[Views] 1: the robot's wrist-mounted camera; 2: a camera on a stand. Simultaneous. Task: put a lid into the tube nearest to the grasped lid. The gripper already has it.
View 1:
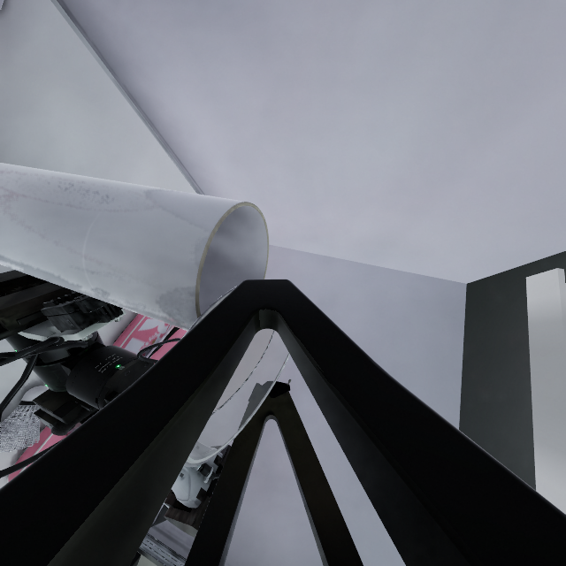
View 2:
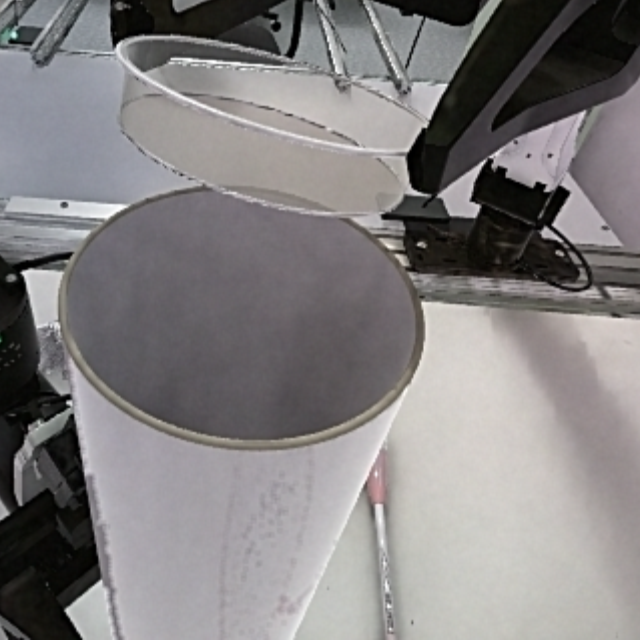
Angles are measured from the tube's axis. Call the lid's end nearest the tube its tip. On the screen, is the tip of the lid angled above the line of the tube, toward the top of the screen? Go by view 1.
Yes

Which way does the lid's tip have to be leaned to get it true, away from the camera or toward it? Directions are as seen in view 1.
Toward

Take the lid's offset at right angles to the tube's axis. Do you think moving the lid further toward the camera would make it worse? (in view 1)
Yes

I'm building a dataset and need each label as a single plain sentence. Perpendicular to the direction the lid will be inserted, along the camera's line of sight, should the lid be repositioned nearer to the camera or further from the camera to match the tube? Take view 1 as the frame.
It should be repositioned further from the camera.

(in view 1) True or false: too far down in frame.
True

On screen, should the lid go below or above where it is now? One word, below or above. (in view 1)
above
